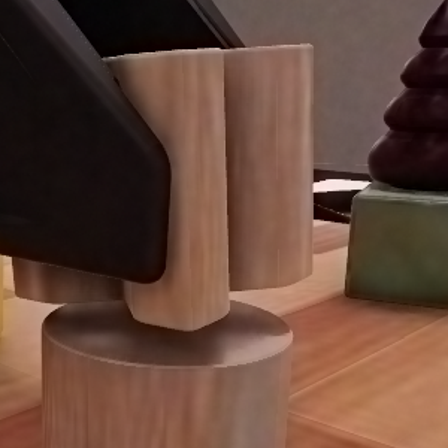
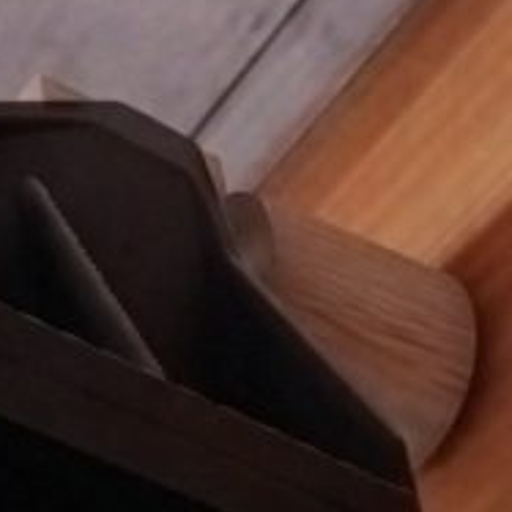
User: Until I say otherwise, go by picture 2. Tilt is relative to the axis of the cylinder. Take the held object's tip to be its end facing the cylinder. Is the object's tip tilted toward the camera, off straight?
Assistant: No.
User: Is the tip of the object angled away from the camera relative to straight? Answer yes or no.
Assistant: yes
